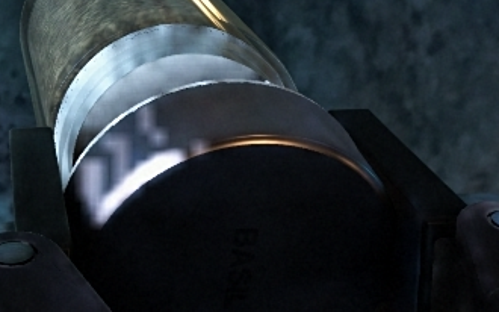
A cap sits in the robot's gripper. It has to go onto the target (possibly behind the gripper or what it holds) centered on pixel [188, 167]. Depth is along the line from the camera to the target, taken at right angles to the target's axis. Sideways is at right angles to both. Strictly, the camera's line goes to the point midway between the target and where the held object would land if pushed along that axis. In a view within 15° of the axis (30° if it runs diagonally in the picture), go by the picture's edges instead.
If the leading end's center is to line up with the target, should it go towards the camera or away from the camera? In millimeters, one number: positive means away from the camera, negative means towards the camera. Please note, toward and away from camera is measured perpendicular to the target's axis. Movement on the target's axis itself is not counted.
-0.5

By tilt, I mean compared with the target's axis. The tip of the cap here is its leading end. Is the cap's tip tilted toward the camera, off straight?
Yes.

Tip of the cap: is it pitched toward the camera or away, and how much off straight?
Toward, 13°
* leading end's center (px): [210, 211]
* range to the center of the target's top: 17.0 cm
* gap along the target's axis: 14.3 mm
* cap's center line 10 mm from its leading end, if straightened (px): [226, 244]
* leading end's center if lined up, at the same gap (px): [209, 207]
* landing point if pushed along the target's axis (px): [189, 170]
